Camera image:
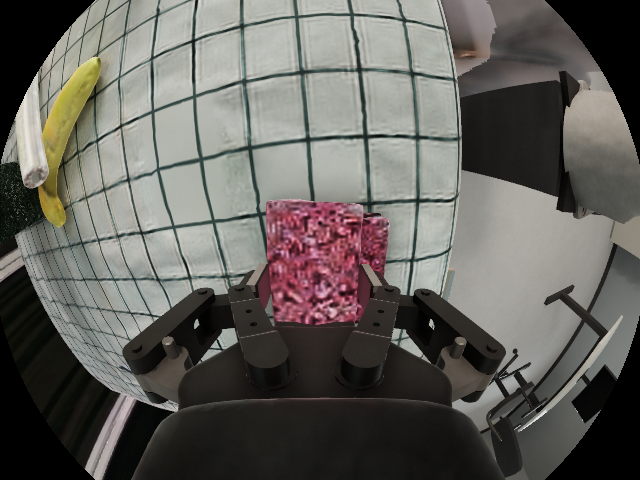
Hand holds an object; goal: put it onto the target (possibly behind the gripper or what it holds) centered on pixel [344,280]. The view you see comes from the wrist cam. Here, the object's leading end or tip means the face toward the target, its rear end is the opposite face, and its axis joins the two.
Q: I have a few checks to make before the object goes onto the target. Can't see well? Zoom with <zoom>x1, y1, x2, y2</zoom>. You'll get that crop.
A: <zoom>160, 130, 450, 420</zoom>
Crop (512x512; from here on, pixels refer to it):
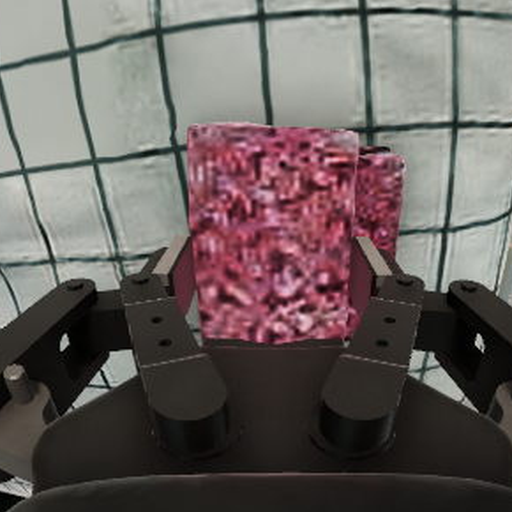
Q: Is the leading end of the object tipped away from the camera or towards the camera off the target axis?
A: away
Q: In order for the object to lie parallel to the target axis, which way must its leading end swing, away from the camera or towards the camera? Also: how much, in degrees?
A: towards, 8°
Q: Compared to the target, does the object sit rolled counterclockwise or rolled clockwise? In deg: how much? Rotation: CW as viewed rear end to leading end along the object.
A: clockwise, 2°
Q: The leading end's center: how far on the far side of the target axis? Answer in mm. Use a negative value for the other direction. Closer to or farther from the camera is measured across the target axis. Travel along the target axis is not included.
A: -14.1
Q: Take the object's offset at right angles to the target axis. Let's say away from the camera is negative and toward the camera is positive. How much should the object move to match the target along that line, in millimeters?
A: -14.1 mm
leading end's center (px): [272, 252]
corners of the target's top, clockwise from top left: [246, 159], [407, 156], [383, 340], [258, 348]
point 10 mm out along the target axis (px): [329, 278]
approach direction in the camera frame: [-0.03, -0.38, 0.92]
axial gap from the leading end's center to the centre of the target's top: 7.5 mm
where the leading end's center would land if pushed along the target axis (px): [271, 243]
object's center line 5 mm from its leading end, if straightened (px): [272, 259]
